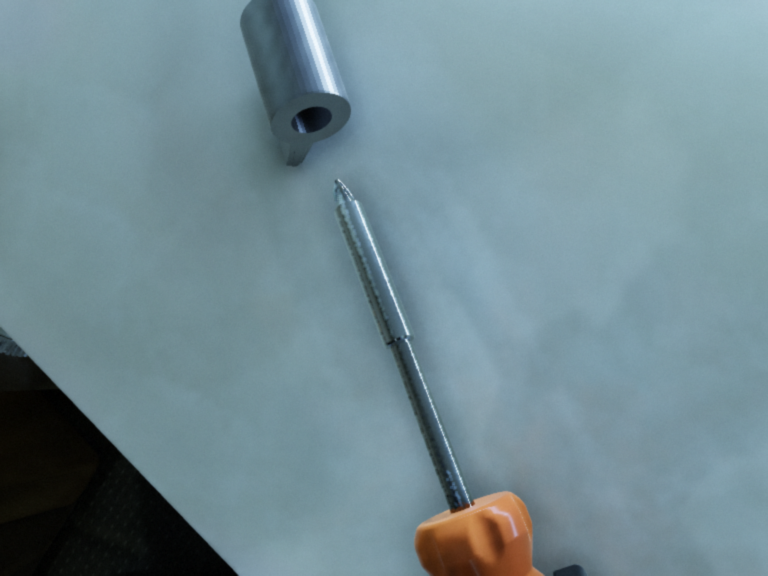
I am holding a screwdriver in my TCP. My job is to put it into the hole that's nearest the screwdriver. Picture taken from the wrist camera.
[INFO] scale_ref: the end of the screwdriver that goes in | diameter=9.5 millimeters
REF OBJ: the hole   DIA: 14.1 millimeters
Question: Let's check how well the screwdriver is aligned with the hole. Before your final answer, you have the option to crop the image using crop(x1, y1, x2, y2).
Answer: crop(210, 30, 450, 270)
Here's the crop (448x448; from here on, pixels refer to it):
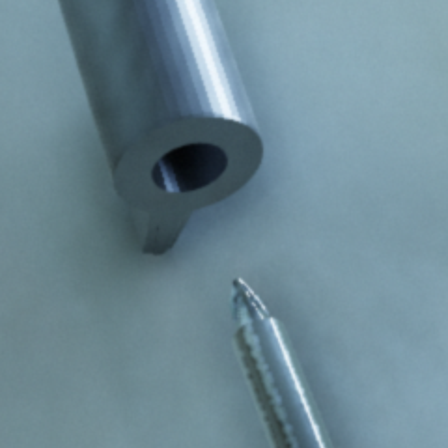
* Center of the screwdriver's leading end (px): (236, 280)
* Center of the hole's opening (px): (189, 168)
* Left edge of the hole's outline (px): (152, 180)
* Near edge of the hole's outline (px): (182, 145)
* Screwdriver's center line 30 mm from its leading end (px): (294, 428)
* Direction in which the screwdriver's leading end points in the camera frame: [-0.34, -0.87, 0.34]
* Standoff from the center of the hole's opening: 23.8 mm
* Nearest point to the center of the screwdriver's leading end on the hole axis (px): (227, 284)
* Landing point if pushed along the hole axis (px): (198, 164)

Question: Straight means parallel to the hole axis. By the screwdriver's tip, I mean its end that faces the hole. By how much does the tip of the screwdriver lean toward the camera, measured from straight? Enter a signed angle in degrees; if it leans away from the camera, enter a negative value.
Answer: -7°
